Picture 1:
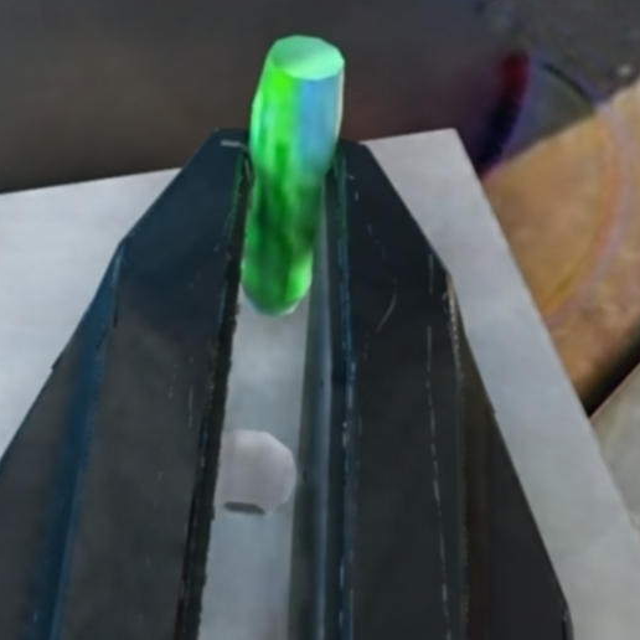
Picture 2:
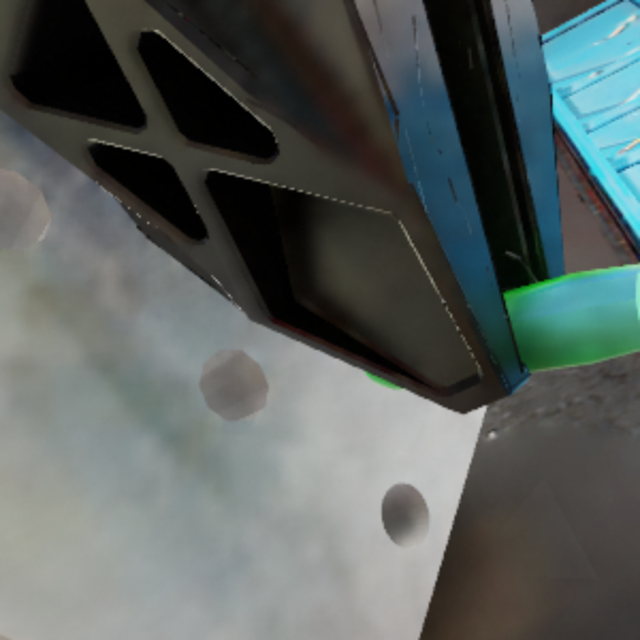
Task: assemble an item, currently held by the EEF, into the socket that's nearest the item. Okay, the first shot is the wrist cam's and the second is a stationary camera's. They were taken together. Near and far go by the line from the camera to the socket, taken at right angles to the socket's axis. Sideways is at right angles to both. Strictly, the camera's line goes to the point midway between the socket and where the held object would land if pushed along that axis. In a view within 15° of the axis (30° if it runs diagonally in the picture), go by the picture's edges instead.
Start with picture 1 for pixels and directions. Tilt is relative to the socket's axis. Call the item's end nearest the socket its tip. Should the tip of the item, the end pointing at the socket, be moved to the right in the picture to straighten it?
Yes

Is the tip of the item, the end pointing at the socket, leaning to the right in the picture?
No

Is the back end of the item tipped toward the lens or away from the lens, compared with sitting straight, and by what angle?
Away from the lens, 10°

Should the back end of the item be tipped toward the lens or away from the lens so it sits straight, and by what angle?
Toward the lens, 10°

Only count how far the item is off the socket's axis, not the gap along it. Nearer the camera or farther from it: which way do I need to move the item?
Nearer the camera.

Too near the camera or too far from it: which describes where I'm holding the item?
Too far from it.

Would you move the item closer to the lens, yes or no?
Yes
